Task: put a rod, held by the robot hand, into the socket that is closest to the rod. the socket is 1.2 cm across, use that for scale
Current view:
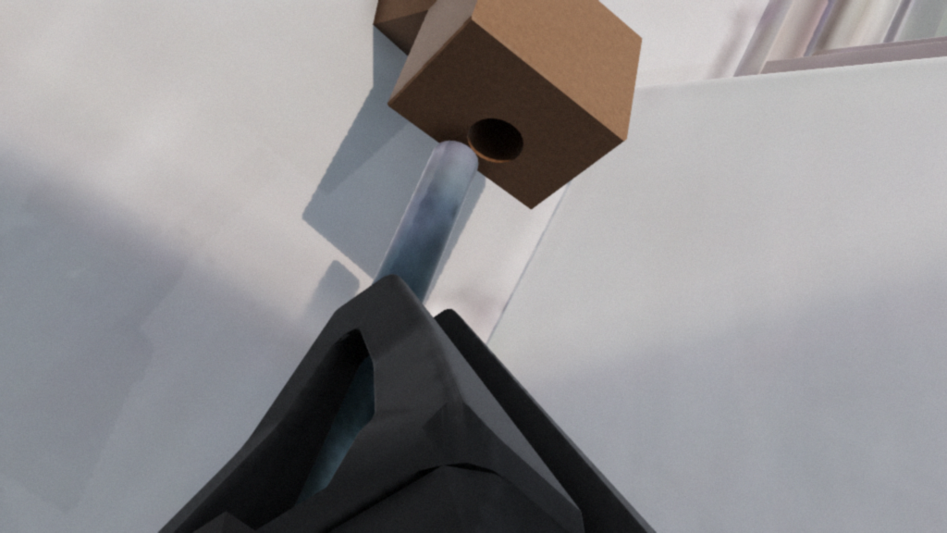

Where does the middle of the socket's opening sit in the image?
[495, 141]
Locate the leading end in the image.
[456, 156]
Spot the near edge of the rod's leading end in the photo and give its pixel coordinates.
[461, 139]
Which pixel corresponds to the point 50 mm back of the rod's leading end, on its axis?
[376, 342]
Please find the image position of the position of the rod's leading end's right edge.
[479, 164]
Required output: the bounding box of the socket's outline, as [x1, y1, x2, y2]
[467, 118, 523, 162]
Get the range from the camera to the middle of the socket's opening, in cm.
18.9 cm
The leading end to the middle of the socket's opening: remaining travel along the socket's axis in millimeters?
2.4 mm
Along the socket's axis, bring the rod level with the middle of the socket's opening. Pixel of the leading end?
[459, 149]
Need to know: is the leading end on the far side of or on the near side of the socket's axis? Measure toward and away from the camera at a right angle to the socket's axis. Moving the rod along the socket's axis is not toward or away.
Far side
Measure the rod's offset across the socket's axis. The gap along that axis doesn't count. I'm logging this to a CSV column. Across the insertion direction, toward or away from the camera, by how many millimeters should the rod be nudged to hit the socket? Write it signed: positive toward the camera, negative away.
5.4
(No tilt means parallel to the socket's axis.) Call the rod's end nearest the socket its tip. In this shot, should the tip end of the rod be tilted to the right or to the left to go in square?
It should be tilted to the left.
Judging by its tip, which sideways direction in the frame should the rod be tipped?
Left
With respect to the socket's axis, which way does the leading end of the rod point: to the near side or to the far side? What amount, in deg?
Near side, 2°
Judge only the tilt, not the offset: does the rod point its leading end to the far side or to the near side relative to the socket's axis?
Near side
